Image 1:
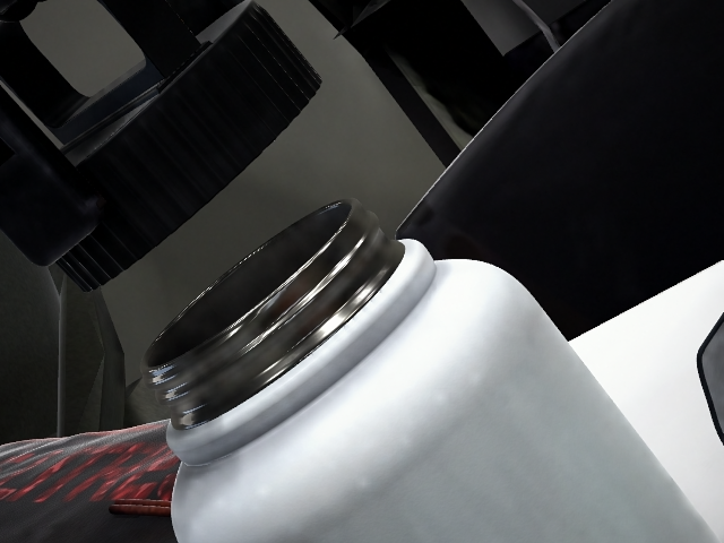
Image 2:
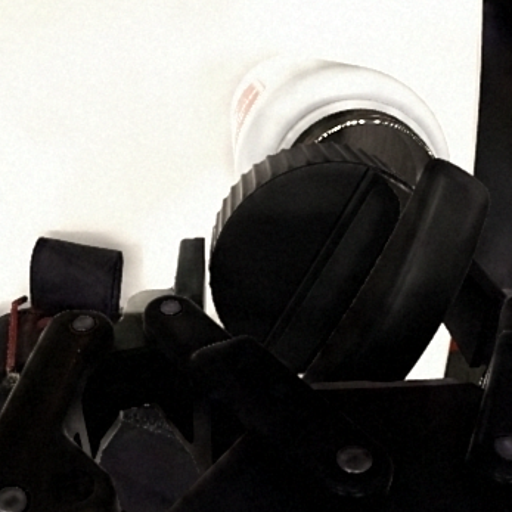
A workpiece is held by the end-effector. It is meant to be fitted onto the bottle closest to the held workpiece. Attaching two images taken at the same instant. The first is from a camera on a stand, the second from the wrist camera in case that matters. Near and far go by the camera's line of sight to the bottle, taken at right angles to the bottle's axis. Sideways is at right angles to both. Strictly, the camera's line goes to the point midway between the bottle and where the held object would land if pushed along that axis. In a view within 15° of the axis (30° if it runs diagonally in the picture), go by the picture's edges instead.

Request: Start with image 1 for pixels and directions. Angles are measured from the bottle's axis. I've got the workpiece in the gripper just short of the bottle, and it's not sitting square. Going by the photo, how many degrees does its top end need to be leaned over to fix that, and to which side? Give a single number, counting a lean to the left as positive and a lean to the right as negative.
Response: -4°
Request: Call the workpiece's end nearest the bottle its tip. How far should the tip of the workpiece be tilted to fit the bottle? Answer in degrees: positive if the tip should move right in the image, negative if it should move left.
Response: -4°
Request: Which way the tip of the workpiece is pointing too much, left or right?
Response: It points too much to the right.
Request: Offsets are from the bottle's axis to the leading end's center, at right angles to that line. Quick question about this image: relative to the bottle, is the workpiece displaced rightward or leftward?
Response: It's displaced rightward.
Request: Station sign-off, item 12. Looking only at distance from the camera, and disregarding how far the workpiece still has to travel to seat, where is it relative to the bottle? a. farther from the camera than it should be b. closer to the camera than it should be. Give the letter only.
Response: a
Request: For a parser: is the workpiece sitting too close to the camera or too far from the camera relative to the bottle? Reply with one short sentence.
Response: It is too far from the camera.
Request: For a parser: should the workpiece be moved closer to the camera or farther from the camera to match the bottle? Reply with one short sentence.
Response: It should be moved closer to the camera.
